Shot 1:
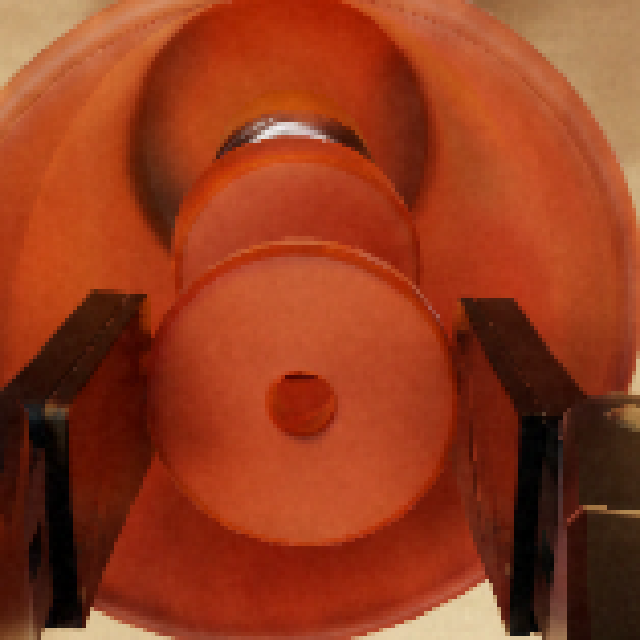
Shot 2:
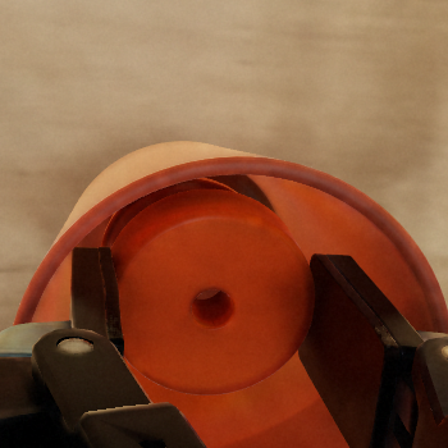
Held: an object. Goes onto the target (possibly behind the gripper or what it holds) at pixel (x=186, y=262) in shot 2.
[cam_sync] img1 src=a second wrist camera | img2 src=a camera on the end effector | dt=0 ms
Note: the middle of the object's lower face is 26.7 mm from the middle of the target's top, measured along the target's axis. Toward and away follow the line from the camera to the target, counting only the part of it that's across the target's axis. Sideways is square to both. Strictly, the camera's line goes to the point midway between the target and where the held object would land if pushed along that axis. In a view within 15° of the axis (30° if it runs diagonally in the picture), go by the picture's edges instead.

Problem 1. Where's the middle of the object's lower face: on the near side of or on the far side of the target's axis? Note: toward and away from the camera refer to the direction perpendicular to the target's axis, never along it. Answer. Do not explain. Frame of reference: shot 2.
Near side
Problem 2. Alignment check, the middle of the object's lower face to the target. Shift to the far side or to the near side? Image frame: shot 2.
Far side
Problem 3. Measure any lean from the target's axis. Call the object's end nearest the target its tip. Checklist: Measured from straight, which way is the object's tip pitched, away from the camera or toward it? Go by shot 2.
The tip is pitched 8° toward the camera.
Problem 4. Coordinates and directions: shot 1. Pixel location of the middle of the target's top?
(298, 275)
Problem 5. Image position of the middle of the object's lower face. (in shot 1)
(305, 382)
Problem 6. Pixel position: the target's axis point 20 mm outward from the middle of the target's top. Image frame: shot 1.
(302, 329)
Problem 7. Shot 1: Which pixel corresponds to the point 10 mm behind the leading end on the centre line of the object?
(303, 411)
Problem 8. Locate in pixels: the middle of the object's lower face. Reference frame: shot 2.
(202, 281)
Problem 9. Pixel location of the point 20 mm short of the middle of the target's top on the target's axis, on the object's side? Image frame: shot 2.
(197, 292)
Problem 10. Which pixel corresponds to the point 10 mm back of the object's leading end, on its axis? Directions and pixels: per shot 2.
(211, 306)
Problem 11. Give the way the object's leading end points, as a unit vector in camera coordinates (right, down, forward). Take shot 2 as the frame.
[-0.02, -0.36, 0.93]
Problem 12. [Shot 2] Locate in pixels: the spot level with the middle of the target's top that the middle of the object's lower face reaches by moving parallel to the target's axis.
(187, 242)
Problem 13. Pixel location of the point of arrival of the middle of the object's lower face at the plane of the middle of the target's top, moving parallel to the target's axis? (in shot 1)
(299, 302)
